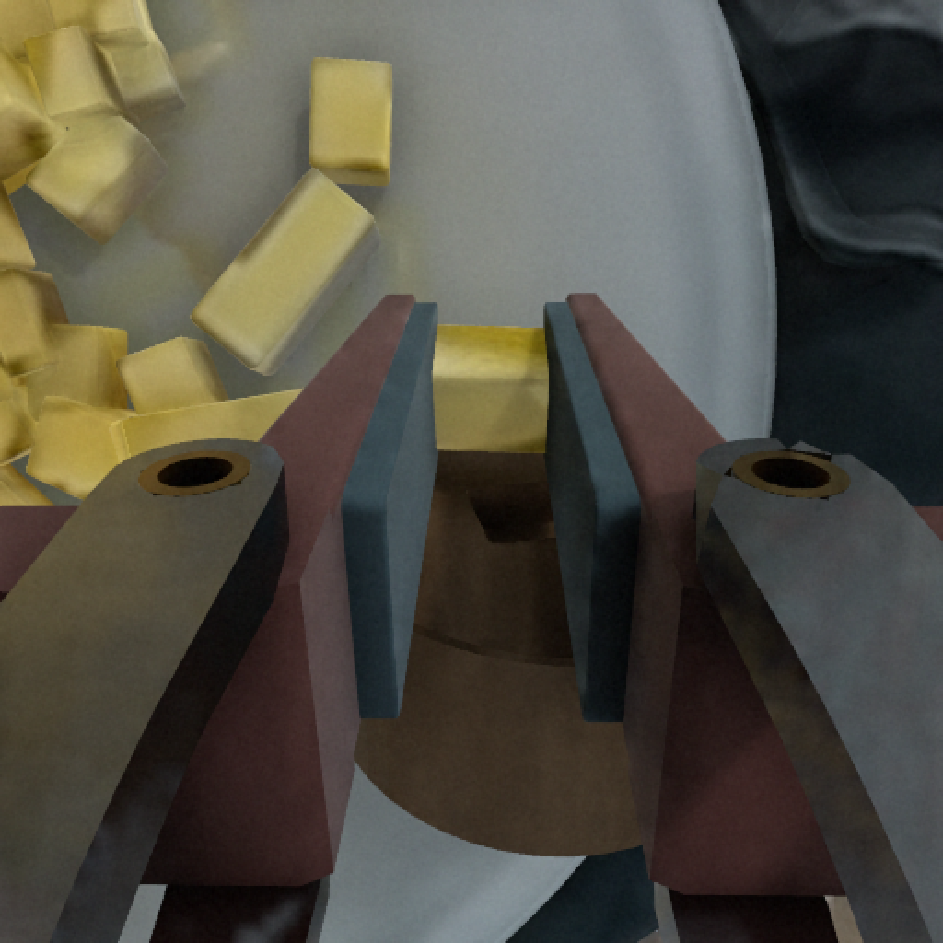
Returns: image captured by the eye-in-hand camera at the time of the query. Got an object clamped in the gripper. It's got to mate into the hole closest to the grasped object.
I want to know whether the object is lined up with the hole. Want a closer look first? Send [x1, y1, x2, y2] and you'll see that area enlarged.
[170, 130, 710, 670]
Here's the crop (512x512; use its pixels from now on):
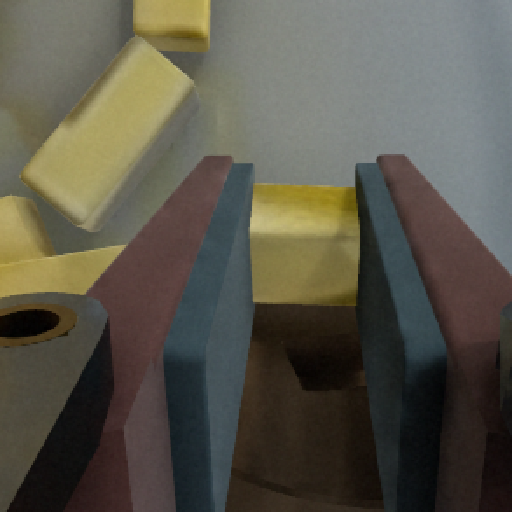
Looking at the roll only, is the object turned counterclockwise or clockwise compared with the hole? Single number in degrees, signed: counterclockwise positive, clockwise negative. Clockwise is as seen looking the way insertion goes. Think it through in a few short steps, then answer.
Across its leading end, its midline runs from (228, 276) to (365, 280)
Matched to the hole, that would run from (229, 286) to (362, 270)
So it's rolled about 15° clockwise
=> -15
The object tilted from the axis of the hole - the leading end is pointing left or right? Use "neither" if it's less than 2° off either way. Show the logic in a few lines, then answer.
Leading end at (297, 278)
10 mm back along its center line: (299, 219)
If it were straight, that would be at (299, 212)
The difference has a component of 1.6 px right
At about 7.3 px/mm, that's 1.6 / 7.3 = 0.2 mm
Its tail end leans asin(0.2 / 10) = 1° that way, so its leading end points left
=> neither
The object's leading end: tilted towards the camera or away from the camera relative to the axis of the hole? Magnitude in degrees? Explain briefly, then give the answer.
Leading end at (297, 278)
10 mm back along its center line: (299, 219)
If it were straight, that would be at (299, 212)
The difference has a component of 5.2 px towards the camera
At about 2.56 px/mm, that's 5.2 / 2.56 = 2.0 mm
Its tail end leans asin(2.0 / 10) = 12° that way, so its leading end points away from the camera
=> 12° away
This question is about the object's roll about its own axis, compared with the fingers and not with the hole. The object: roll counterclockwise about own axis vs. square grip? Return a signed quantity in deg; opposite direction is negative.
0
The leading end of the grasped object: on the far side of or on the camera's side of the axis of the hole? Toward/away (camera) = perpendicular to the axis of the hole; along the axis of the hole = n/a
far side
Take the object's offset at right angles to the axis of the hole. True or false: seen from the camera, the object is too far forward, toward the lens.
False
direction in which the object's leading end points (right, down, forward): [-0.03, 0.77, 0.64]
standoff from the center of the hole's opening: 9.8 mm
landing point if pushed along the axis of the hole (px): (295, 337)
